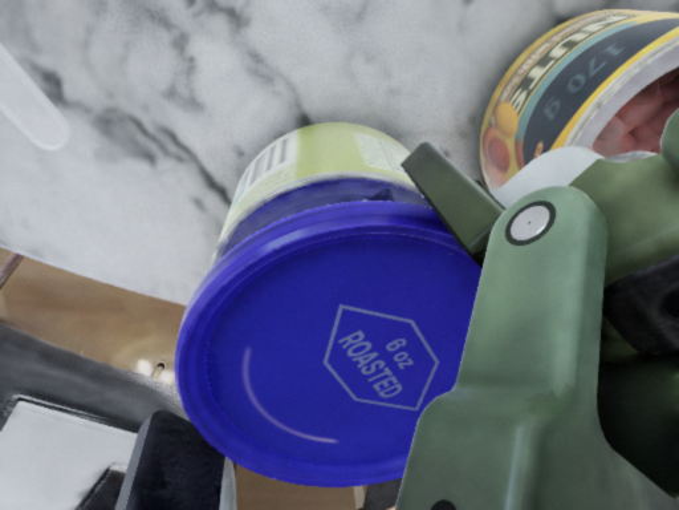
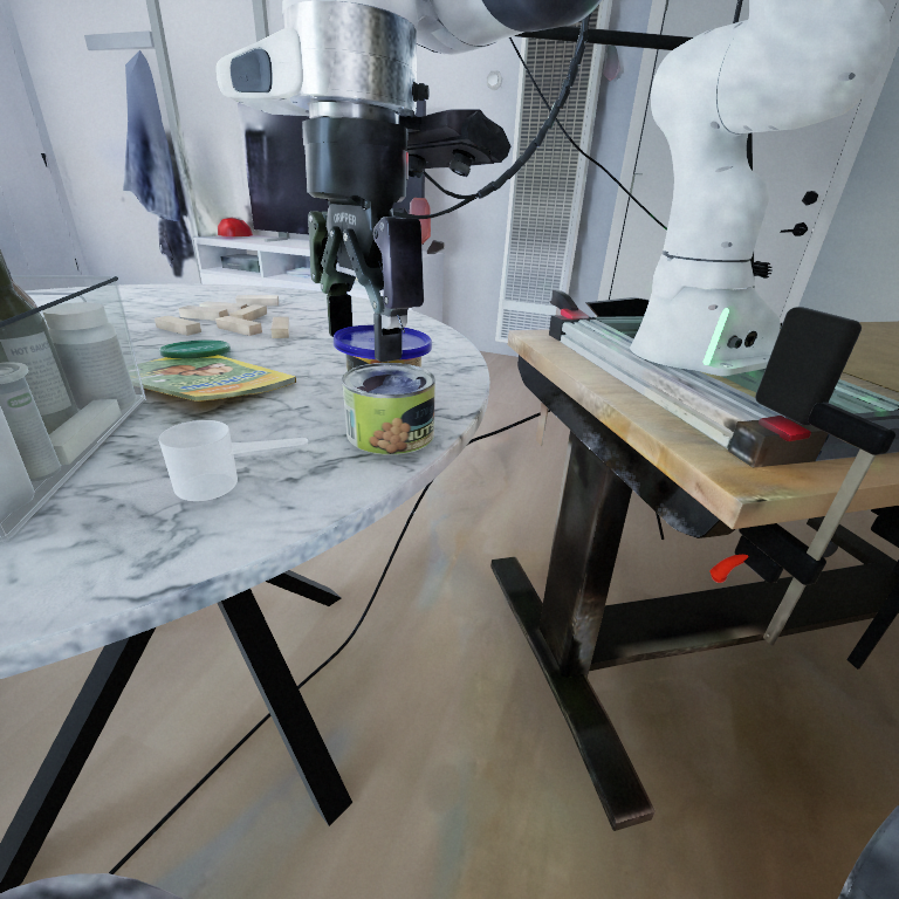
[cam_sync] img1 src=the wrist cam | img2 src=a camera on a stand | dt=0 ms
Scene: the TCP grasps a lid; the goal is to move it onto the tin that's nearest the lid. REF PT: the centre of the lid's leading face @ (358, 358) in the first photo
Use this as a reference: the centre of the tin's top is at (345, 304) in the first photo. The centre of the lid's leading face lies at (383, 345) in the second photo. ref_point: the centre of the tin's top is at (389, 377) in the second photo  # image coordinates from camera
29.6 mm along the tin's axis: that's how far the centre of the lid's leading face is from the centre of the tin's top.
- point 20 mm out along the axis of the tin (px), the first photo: (352, 347)
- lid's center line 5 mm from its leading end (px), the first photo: (361, 372)
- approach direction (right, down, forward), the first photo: [-0.09, -0.50, 0.86]
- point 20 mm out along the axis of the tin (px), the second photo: (388, 356)
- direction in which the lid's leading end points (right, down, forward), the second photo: [-0.08, 0.88, 0.47]
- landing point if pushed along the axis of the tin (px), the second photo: (383, 376)
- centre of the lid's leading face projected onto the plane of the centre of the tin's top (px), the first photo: (346, 291)
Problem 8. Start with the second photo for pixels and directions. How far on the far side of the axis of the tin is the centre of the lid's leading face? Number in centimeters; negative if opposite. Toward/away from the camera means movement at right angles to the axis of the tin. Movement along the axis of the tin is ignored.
0.2
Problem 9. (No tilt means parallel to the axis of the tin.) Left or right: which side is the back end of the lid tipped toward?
Right
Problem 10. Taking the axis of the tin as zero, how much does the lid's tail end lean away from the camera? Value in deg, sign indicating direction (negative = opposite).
0.4
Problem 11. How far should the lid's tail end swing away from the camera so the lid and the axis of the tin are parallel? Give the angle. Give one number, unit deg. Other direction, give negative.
-0.4
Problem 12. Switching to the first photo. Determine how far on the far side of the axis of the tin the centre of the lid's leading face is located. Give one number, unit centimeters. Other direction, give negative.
-0.5
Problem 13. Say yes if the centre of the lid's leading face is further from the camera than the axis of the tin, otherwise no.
no
